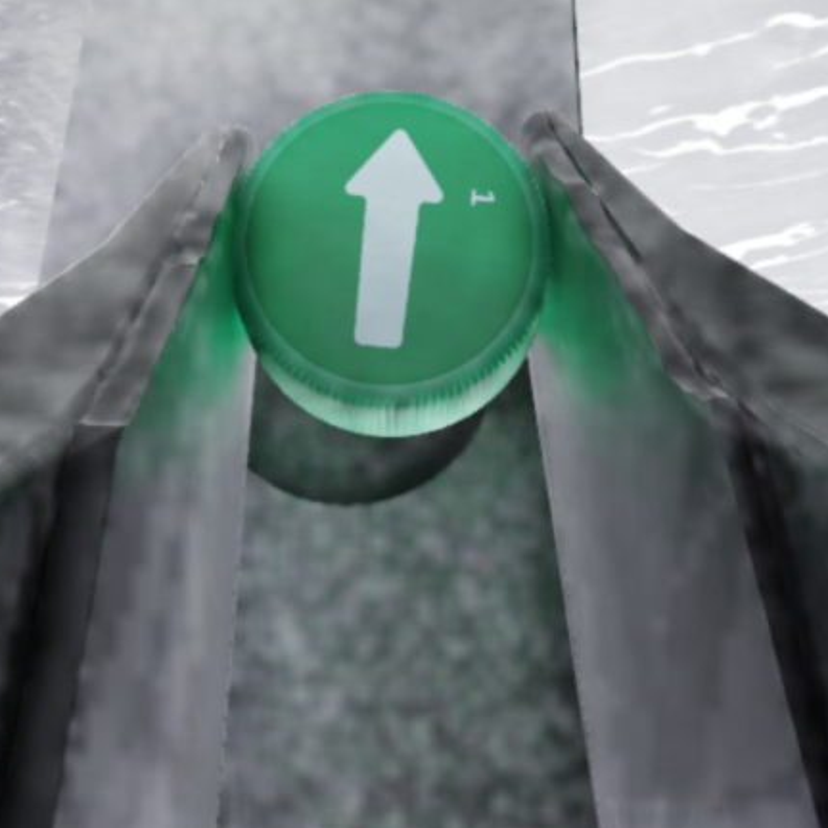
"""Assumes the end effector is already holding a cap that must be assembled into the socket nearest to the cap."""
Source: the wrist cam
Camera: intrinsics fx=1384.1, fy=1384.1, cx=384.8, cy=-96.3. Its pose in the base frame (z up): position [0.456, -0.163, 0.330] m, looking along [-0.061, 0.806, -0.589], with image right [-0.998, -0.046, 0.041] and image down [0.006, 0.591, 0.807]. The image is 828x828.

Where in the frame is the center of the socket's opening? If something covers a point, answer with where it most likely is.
(349, 347)
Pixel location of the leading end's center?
(391, 276)
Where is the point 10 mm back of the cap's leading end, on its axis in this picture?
(389, 245)
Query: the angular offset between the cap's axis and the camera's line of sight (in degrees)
15.6°
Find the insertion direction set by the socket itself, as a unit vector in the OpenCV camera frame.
[0.03, 0.59, 0.81]
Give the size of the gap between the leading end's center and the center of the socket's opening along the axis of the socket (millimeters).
19.4 mm
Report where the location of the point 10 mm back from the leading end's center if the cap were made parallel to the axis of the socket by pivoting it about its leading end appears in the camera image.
(388, 235)
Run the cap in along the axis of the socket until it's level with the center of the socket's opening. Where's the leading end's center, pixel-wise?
(395, 342)
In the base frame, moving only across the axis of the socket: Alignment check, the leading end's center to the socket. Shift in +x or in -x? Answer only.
+x
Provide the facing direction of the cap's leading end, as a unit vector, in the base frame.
[-0.07, 0.99, -0.10]
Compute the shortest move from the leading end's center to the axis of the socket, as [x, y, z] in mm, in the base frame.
[5.1, 0.4, 0.3]
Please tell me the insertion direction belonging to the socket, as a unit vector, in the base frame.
[-0.07, 1.00, 0.00]
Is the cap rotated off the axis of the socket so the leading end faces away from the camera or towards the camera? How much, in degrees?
away, 5.5°
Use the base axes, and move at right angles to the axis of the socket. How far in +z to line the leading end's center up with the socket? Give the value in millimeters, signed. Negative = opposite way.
0.3
